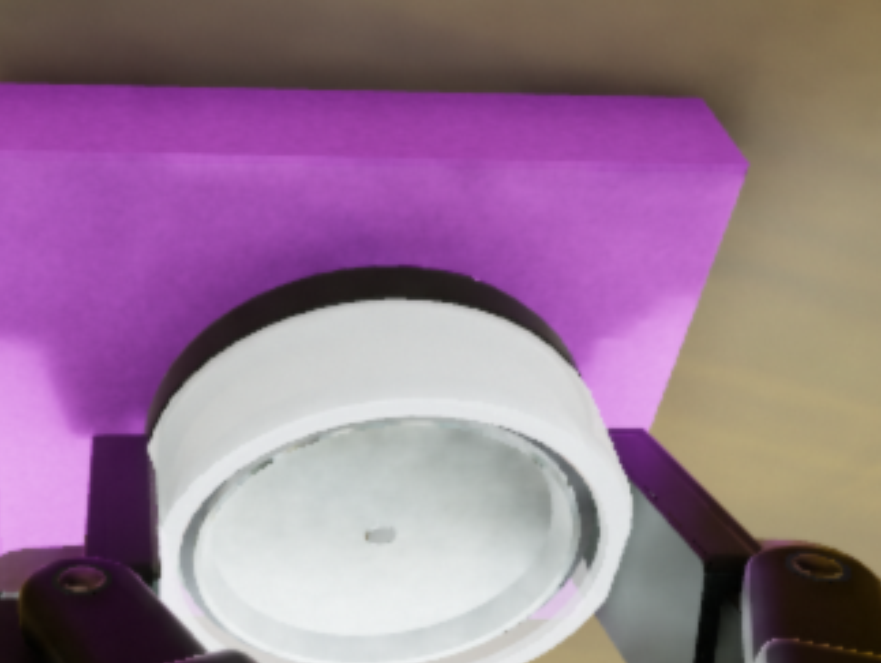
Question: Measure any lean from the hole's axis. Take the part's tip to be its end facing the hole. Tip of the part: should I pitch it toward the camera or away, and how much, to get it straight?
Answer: Away, 1.6°

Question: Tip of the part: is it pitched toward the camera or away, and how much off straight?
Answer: Toward, 1.6°

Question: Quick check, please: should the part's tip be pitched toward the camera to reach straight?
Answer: No

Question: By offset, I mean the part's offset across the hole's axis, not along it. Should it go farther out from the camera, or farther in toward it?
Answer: Farther out from the camera, 11.6 mm.
